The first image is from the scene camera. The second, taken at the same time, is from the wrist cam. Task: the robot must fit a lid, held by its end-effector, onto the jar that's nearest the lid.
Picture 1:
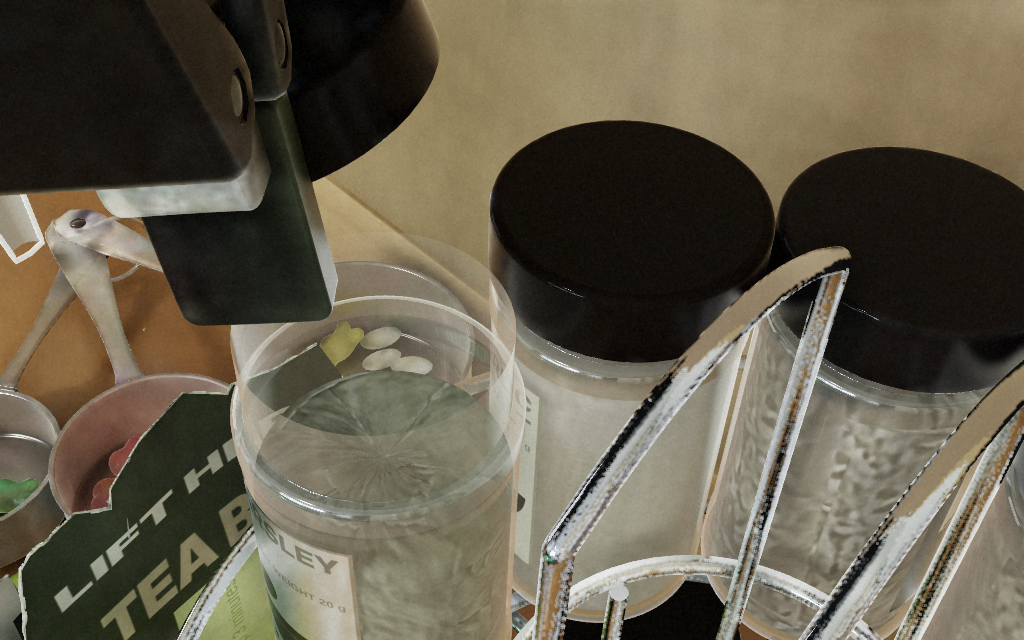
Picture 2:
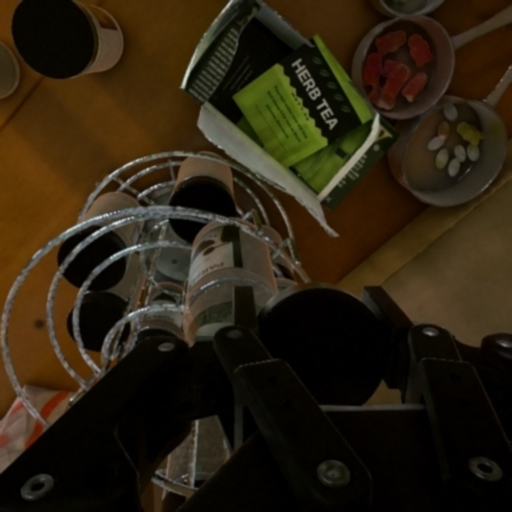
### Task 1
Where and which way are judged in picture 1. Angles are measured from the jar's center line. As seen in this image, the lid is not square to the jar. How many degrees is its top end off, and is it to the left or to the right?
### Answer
19 degrees, to the left
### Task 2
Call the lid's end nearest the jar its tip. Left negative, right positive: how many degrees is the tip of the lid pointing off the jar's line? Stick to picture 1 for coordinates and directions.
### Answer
19°
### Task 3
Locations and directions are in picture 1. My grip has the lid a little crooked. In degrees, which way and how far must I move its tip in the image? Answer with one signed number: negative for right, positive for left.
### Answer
19°
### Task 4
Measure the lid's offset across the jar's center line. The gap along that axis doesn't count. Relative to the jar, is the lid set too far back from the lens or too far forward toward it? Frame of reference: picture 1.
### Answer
Too far back from the lens, 28.5 mm.
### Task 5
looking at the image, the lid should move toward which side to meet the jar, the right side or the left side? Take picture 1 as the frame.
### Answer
the right side
